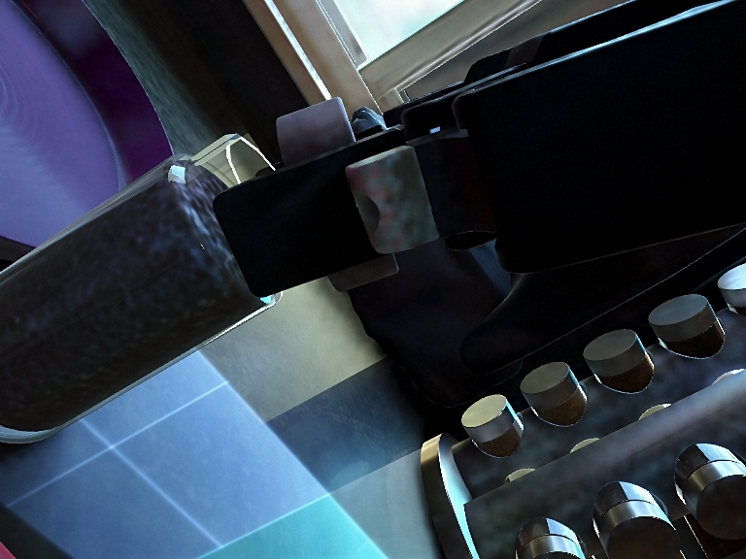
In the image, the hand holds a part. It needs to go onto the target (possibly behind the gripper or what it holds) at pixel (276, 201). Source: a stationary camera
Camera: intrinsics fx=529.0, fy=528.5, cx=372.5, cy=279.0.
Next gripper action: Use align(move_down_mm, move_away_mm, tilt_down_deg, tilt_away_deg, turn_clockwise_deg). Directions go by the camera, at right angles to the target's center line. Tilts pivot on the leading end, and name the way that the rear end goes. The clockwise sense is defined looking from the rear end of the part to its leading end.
align(-5.4, -0.2, -13, -5, 0)

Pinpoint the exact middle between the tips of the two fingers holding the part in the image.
x=249, y=228

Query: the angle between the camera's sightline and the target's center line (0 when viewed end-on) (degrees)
75 deg

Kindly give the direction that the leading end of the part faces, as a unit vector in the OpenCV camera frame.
[-0.95, 0.32, 0.05]

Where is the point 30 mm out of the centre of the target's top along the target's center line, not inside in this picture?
x=384, y=133

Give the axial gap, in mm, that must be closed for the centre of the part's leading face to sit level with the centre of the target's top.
6.3 mm

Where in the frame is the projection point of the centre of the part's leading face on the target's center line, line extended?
x=298, y=187

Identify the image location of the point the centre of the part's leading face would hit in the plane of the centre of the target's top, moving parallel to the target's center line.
x=288, y=220
